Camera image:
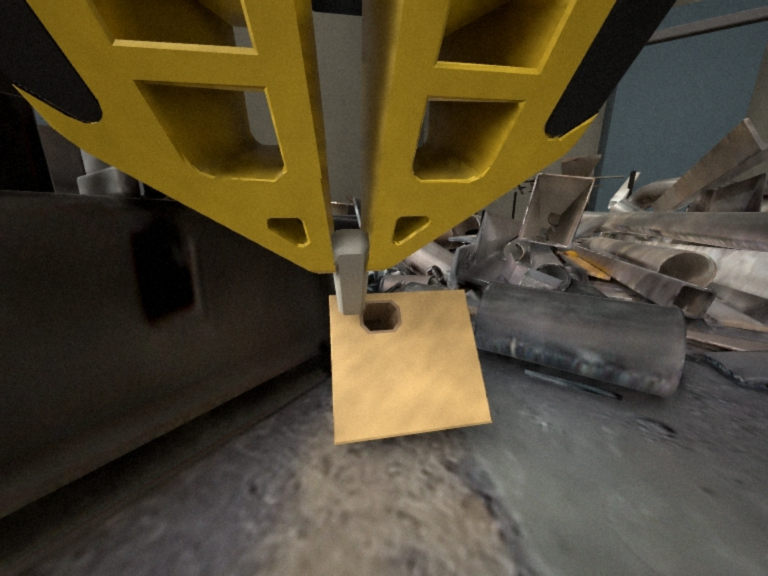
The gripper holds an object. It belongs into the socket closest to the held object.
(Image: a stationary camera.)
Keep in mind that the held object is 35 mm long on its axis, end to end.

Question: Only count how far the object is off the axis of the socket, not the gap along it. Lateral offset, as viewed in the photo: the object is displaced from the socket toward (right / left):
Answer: Left
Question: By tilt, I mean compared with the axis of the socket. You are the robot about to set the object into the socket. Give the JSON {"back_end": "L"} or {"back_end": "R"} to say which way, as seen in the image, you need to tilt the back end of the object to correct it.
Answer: {"back_end": "R"}
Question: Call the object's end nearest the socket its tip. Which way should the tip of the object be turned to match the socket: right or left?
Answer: Left
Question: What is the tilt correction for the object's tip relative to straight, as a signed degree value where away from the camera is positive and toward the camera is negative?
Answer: +2°
